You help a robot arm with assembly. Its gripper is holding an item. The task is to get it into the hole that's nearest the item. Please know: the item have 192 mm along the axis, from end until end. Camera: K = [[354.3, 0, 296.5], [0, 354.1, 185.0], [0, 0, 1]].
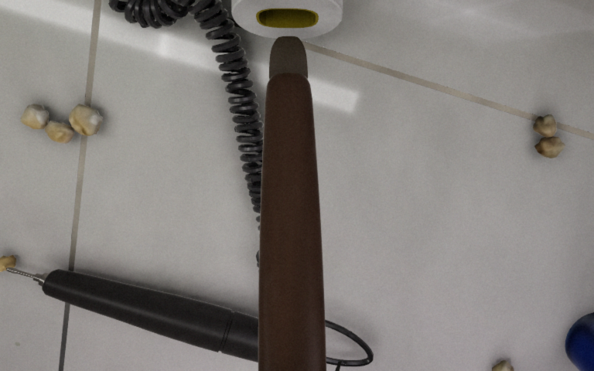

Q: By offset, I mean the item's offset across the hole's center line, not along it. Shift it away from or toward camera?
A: Toward

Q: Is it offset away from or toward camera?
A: Away

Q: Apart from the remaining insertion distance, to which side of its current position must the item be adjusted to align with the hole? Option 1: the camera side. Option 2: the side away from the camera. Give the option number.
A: 1

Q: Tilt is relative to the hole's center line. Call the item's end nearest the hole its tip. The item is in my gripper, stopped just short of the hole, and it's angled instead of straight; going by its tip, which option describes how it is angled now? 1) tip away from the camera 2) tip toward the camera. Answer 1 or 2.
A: 1
